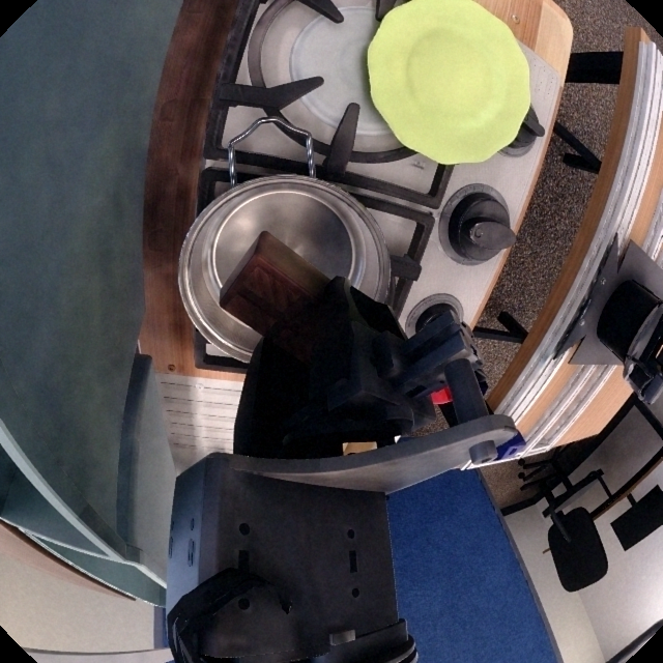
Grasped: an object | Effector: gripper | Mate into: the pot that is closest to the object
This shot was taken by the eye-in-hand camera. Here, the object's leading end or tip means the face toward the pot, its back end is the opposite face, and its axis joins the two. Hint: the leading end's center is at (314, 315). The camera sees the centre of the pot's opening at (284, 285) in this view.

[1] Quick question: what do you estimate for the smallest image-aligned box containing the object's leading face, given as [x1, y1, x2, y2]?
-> [219, 227, 408, 379]
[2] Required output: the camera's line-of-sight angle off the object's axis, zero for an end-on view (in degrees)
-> 39 degrees
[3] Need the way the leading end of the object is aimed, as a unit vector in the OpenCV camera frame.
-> [0.11, -0.65, 0.75]
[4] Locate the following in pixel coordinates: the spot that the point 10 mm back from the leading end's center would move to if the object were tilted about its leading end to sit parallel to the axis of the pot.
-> (317, 330)
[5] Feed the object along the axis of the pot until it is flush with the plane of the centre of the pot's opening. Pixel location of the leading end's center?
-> (307, 284)
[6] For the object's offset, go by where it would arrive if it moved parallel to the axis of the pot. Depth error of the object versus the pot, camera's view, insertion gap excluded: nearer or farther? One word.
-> farther
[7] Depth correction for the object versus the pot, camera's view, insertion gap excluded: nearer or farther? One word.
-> nearer
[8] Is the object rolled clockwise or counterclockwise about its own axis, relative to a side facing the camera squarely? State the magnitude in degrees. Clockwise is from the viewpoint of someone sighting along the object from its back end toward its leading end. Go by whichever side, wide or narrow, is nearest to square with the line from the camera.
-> clockwise, 27 degrees
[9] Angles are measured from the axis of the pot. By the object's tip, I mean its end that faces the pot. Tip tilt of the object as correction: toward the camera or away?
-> As correction, the tip should be tilted 5° away from the camera.
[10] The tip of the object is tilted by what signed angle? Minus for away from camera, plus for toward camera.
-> +5°
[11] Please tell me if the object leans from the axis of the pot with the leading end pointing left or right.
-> right
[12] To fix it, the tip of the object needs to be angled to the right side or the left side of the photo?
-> It needs to be angled to the left side.
